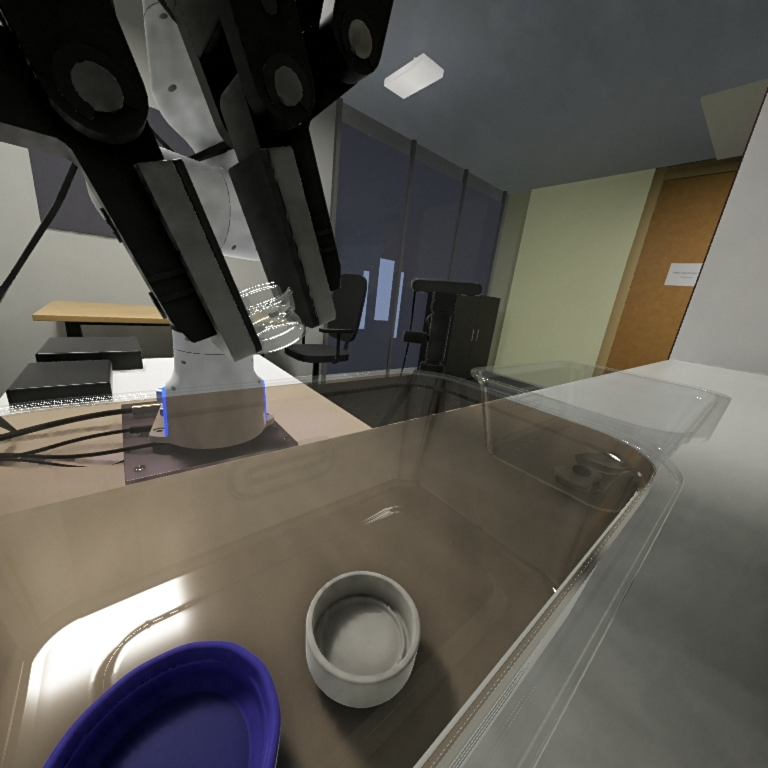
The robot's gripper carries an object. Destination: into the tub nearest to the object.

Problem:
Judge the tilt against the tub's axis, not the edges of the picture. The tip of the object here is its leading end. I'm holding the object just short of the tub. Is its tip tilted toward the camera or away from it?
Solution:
Away from the camera.
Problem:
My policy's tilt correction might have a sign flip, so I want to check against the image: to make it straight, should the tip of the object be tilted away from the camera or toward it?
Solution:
The tip should be tilted toward the camera.
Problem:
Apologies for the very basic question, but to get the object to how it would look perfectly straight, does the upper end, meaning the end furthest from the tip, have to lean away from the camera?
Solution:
Yes
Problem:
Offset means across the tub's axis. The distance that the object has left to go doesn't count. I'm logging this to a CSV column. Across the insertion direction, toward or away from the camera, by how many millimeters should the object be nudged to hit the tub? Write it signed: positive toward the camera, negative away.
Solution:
15.1
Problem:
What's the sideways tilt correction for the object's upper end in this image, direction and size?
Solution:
Right, 21°
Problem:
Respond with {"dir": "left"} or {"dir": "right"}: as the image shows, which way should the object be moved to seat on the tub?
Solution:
{"dir": "right"}
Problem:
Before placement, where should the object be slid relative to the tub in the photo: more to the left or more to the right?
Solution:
It should be slid more to the right.
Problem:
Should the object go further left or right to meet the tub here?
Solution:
right
